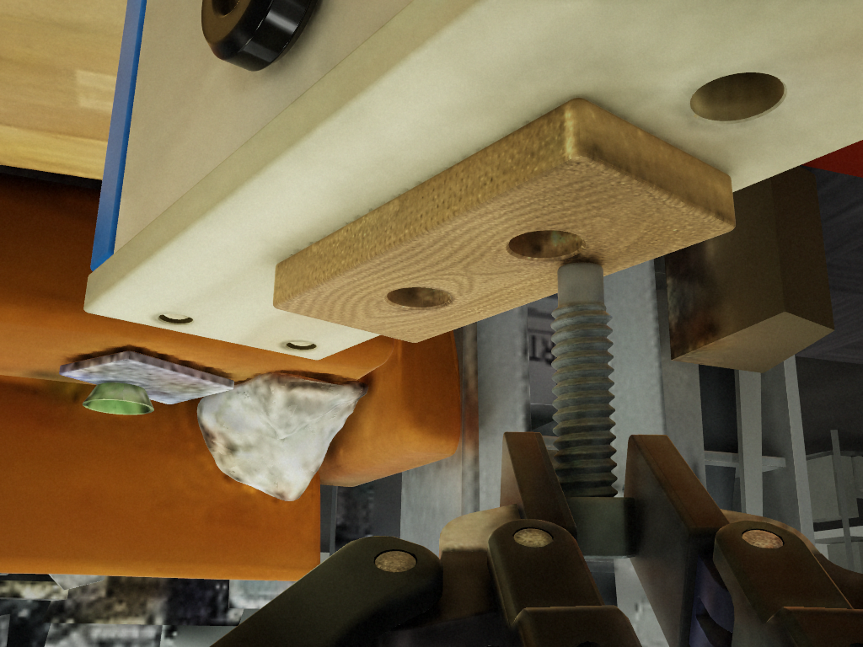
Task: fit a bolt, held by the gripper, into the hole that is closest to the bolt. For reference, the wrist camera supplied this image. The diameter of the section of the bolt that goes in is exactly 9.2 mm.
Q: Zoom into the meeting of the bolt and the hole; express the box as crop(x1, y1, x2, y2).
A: crop(460, 230, 720, 490)
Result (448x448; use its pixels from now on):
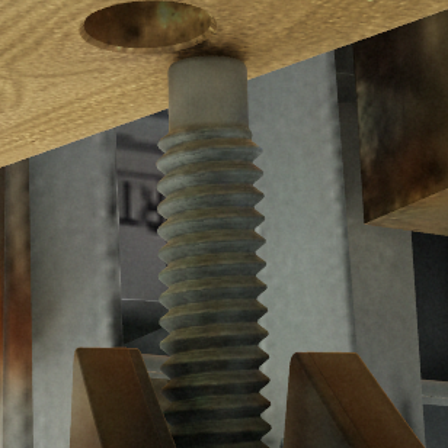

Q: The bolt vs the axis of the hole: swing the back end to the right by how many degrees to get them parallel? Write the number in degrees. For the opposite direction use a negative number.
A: 0.8

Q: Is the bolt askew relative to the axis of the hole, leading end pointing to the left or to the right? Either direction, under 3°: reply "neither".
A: neither

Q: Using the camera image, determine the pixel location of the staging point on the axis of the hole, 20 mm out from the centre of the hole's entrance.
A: (153, 213)

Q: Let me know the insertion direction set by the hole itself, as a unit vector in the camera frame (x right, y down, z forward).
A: [0.01, -0.95, 0.31]

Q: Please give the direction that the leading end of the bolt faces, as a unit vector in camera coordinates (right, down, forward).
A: [0.01, -0.98, 0.19]

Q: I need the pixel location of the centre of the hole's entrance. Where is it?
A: (147, 28)

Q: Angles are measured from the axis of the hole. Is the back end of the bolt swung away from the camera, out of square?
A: Yes

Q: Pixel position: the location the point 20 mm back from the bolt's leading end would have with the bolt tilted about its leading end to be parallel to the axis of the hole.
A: (214, 242)

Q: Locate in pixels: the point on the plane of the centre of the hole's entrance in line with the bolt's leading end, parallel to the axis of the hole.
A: (206, 57)

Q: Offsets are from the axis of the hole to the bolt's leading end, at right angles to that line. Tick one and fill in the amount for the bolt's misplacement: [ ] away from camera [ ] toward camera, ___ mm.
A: Away from camera, 9 mm

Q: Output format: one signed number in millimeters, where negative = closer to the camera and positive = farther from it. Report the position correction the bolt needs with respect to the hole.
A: -9

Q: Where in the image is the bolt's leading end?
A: (207, 64)

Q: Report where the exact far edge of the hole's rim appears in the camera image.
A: (149, 52)
